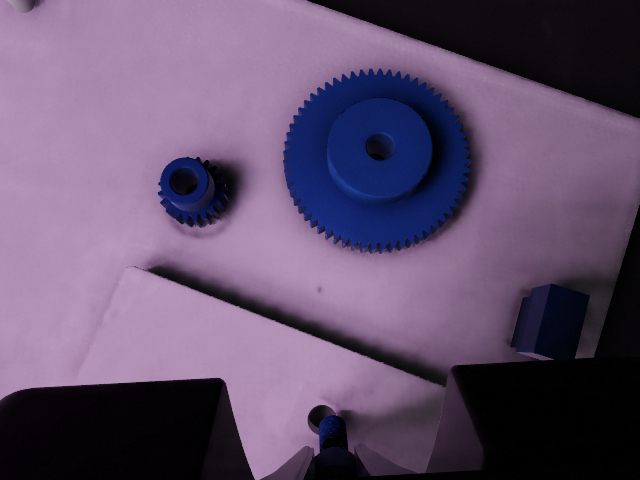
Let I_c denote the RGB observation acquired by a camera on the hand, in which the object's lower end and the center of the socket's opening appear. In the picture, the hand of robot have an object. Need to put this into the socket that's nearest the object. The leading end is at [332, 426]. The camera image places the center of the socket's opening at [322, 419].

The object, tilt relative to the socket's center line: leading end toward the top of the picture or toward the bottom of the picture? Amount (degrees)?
Up, 23.3 deg
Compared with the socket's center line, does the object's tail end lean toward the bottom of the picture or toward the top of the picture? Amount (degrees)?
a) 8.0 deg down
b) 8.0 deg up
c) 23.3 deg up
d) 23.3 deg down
d
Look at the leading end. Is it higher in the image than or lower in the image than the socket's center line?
Lower
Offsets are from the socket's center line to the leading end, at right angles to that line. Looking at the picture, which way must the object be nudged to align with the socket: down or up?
Up
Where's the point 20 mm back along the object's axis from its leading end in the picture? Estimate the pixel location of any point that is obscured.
[335, 467]
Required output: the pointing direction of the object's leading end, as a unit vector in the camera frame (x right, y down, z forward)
[-0.01, -0.24, 0.97]
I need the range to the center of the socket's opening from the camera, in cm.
18.7 cm
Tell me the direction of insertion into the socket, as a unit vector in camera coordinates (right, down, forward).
[0.00, 0.17, 0.99]
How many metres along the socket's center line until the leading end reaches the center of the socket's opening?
Hard to tell when looking along the axis: probably 0.000 to 0.011 m. A look from the side would help.
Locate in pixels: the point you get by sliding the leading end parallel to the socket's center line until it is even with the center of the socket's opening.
[332, 423]
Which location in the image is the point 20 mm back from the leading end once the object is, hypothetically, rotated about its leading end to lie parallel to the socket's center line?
[334, 437]
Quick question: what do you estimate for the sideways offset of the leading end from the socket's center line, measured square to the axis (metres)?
0.003 m
